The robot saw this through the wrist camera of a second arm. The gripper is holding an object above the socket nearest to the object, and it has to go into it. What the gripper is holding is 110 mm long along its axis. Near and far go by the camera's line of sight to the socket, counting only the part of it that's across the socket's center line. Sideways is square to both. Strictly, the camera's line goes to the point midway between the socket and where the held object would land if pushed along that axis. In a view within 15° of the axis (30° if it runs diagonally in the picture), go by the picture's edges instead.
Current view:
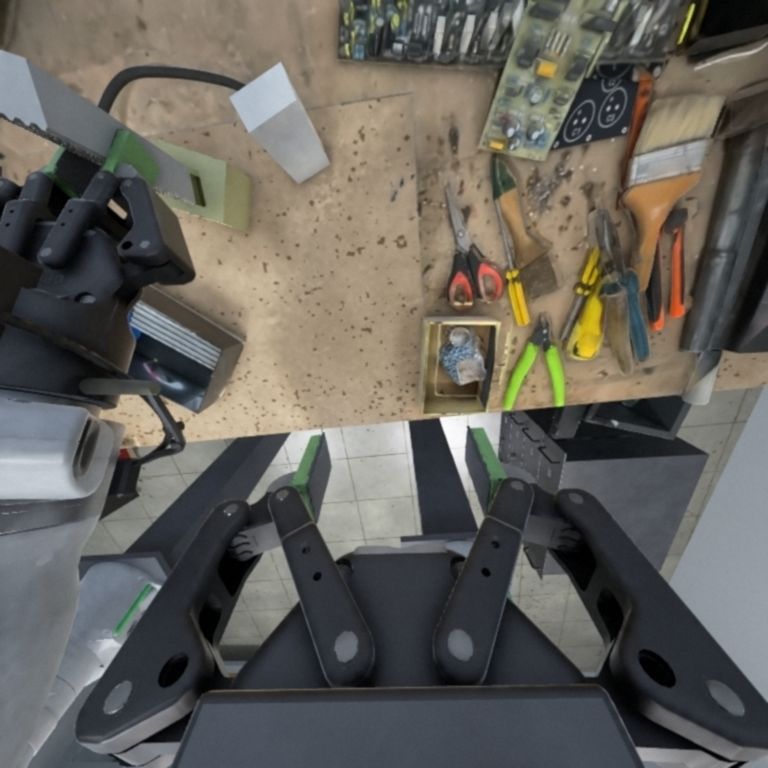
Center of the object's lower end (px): x=175, y=181
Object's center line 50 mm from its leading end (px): x=122, y=151
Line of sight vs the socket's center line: 35°

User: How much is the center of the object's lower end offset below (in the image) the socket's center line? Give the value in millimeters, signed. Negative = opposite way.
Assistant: 1.8

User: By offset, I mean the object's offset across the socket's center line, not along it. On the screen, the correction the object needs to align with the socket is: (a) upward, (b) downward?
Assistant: (a) upward

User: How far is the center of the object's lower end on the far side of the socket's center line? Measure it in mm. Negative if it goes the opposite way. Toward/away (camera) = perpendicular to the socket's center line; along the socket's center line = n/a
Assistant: -4.6

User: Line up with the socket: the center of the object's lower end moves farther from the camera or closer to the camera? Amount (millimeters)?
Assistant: Farther, 4.6 mm

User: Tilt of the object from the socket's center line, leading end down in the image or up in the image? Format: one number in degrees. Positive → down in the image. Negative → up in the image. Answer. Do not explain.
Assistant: 4
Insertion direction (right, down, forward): [0.02, -0.36, 0.93]
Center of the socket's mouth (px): x=186, y=184
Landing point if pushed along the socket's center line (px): x=191, y=188
